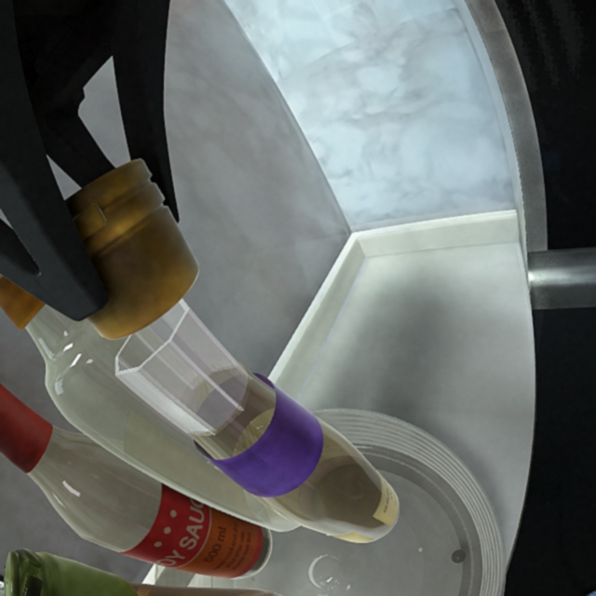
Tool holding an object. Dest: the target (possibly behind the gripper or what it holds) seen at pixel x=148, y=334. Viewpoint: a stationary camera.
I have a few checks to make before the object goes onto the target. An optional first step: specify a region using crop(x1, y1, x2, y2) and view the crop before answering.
crop(10, 90, 330, 410)
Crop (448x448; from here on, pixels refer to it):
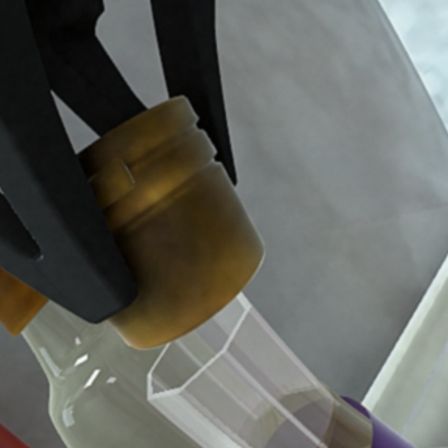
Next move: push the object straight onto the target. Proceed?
Not yet. Swing the object's upper end 5 degrees toward the bottom of the picture and 6 degrees further from the camera, pivoting on its bottom. Shift the object 6.7 mm toward the bottom of the picture and 4.3 mm nearer to the camera. Then slide it straight on.
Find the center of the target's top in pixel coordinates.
(194, 342)
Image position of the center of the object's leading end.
(193, 289)
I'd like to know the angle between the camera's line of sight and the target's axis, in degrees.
72
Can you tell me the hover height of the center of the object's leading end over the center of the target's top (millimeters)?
6.7
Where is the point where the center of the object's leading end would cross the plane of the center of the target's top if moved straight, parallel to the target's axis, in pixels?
(214, 314)
